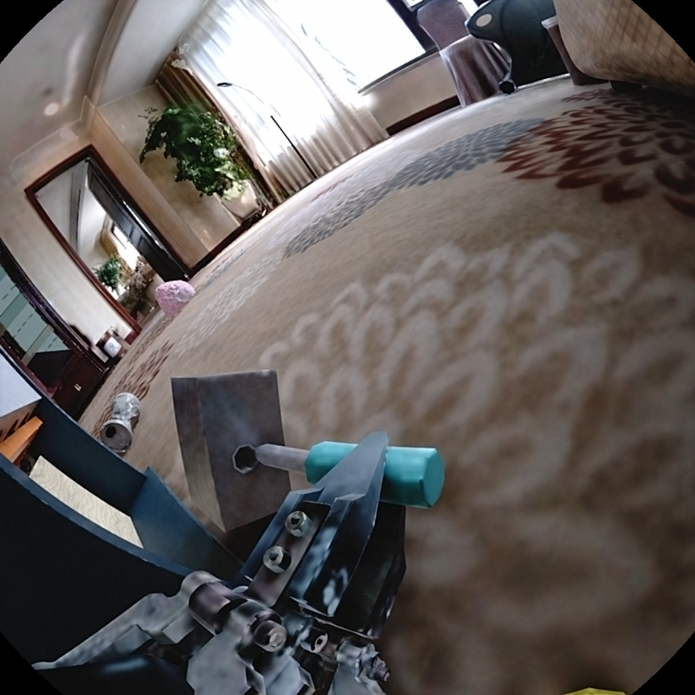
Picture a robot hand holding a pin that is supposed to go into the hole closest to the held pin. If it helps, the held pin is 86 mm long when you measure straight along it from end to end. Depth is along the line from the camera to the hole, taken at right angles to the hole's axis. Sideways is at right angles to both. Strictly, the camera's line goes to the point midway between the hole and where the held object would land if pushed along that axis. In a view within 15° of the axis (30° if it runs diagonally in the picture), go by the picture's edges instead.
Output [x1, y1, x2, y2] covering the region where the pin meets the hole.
[210, 420, 310, 520]
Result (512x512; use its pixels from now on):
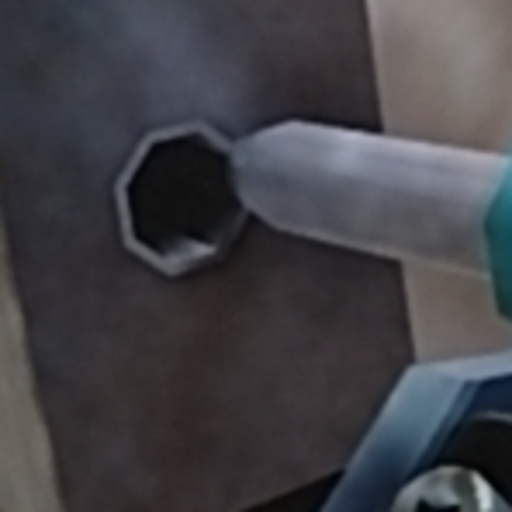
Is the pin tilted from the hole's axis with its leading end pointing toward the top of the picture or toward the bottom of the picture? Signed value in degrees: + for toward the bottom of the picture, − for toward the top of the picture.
4
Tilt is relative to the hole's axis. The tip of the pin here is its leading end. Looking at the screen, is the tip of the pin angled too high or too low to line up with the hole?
Too low
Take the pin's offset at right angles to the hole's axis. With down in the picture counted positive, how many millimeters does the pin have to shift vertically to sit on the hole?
4.8 mm
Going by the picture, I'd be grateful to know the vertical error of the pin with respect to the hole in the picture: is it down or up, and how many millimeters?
Up, 4.8 mm
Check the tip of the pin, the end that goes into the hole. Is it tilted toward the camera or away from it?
Toward the camera
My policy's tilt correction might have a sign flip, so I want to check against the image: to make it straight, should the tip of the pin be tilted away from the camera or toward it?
The tip should be tilted away from the camera.
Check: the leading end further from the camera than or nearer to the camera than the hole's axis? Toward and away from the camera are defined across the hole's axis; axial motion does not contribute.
Further
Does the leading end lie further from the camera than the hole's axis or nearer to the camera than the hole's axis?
Further
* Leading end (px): [245, 166]
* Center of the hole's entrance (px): [185, 198]
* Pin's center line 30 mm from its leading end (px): [468, 212]
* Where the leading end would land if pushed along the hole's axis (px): [235, 162]
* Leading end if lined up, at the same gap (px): [194, 202]
